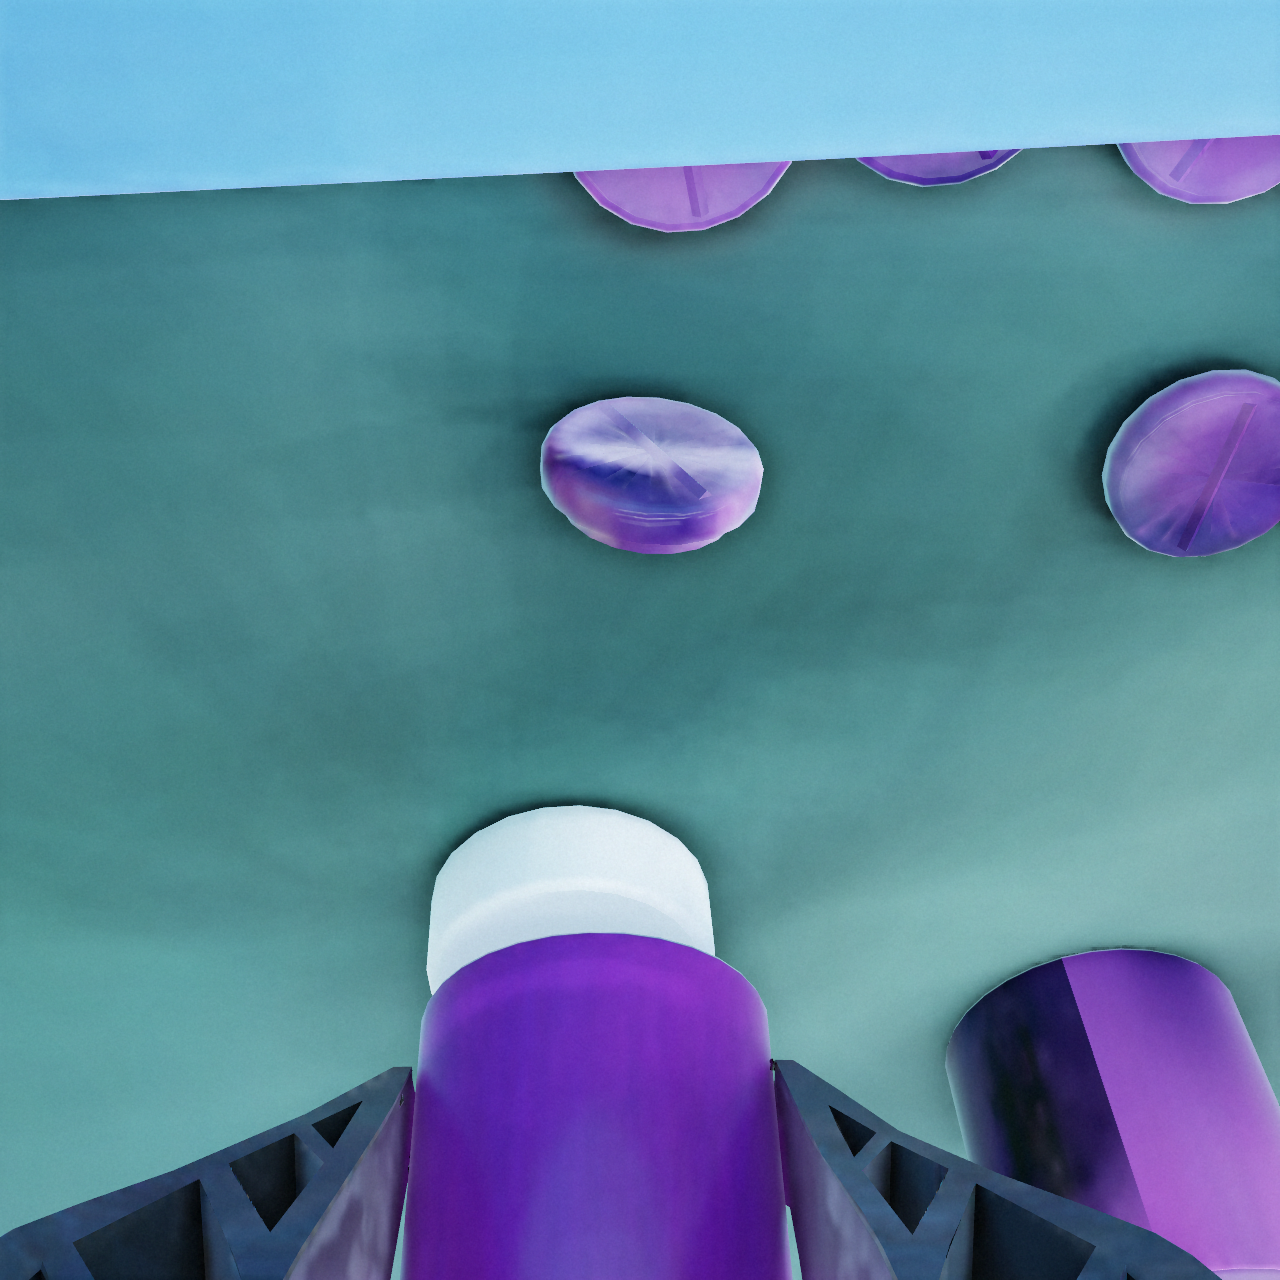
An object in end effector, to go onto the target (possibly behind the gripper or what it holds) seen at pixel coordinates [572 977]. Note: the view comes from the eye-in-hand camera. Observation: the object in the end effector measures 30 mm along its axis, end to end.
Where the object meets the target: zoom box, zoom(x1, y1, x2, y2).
zoom(280, 620, 940, 1280)
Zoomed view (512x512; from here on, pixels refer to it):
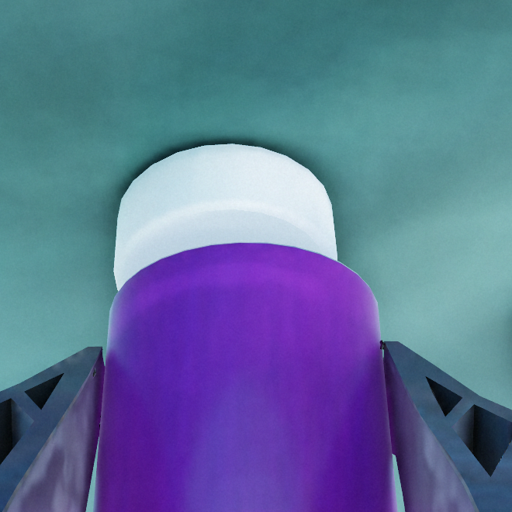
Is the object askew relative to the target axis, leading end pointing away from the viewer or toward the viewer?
Toward
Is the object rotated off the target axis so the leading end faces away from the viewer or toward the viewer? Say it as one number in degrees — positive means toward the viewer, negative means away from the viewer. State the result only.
+6
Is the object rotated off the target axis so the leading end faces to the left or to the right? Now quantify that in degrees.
Right, 1 degree
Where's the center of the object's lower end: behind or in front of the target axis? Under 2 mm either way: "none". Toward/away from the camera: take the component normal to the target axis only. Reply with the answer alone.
Behind
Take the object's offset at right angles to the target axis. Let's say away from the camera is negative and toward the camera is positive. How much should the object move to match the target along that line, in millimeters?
+3.0 mm
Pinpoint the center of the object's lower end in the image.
[244, 316]
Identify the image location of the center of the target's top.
[227, 277]
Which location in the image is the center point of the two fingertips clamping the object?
[246, 422]
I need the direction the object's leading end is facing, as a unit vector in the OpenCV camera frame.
[-0.03, -0.71, 0.71]
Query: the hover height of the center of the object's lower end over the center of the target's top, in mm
2.7 mm
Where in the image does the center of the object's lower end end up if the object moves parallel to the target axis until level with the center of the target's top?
[243, 295]
